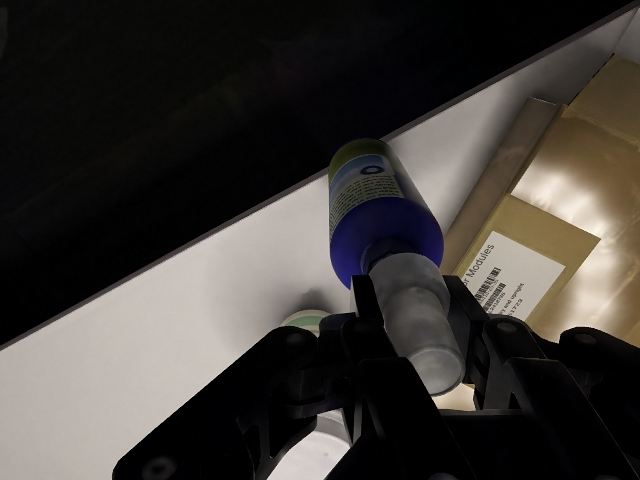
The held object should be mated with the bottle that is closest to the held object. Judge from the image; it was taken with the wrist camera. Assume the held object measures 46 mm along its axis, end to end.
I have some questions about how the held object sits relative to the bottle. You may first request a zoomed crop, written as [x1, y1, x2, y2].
[310, 170, 530, 390]
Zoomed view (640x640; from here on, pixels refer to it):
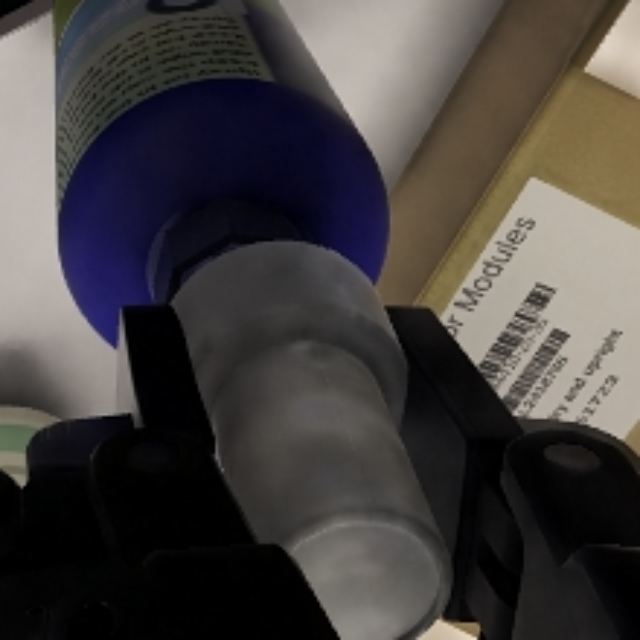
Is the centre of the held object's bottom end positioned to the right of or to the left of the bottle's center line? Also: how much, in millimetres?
2.2 mm right
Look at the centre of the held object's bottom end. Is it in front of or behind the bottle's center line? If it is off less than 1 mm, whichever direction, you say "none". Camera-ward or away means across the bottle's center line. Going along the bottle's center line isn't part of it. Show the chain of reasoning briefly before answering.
Leading end at (272, 339), bottle at (244, 309)
Gap along the axis ≈ 12.7 mm
Pushed straight on, it lands at (256, 292)
Its miss has a component of 12.7 px toward the viewer
Scale that way ≈ 6.41 px/mm
Offset = 12.7 / 6.41 = 2.0 mm
=> in front
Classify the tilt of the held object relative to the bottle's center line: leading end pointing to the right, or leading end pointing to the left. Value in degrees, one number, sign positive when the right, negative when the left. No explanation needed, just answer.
0
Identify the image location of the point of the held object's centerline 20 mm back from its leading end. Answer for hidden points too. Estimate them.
(303, 432)
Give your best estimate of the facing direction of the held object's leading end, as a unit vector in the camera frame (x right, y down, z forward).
[-0.01, -0.44, 0.90]
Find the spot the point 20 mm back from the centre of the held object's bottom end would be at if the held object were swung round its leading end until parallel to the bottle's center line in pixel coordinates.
(301, 428)
